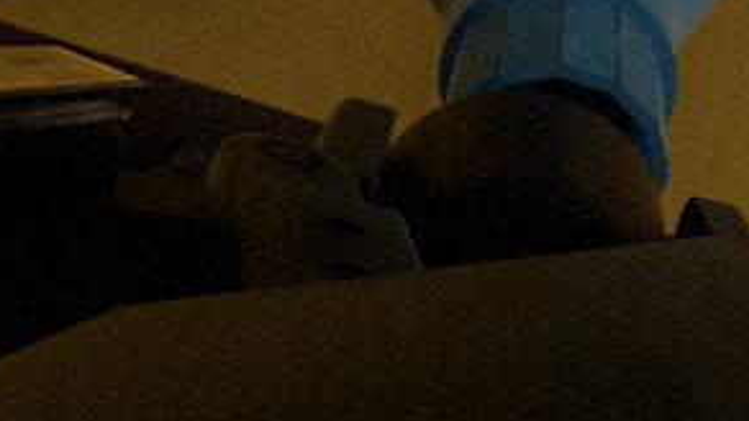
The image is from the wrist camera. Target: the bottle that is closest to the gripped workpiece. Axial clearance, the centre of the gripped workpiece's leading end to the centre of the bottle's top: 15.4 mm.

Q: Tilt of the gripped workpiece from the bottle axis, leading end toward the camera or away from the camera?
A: away
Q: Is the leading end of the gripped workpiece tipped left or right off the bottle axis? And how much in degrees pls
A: 0°
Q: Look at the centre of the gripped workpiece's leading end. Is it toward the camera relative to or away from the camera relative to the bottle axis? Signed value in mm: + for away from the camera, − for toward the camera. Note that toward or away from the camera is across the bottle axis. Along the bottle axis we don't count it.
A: -0.2
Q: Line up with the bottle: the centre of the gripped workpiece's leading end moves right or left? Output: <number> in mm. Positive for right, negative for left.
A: +4.1
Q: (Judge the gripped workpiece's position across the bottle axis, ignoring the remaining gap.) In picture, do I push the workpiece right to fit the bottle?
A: Yes
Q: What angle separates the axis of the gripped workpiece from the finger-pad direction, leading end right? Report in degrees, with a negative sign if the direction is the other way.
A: 0
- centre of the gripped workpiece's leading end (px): (514,227)
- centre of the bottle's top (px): (551,168)
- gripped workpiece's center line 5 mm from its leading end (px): (512,246)
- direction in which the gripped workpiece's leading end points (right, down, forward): [-0.03, -0.36, 0.93]
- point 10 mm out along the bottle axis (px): (548,208)
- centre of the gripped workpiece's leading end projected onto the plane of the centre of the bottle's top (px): (521,164)
